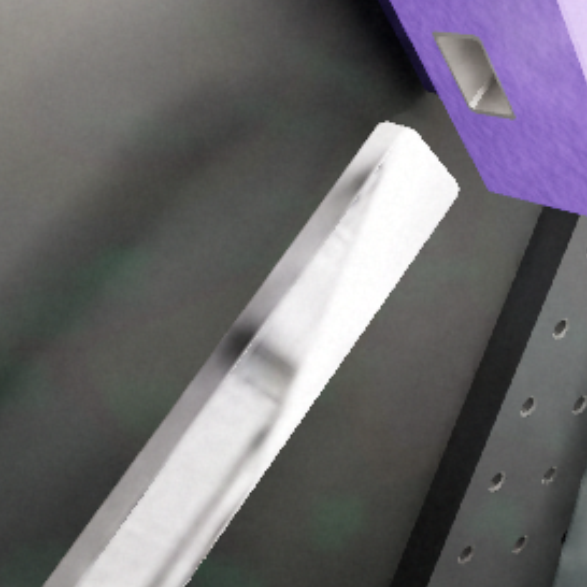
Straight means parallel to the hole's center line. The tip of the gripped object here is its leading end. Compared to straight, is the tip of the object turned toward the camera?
Yes

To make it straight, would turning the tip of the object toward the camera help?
No

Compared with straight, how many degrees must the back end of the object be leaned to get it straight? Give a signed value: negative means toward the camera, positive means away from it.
-12.4°
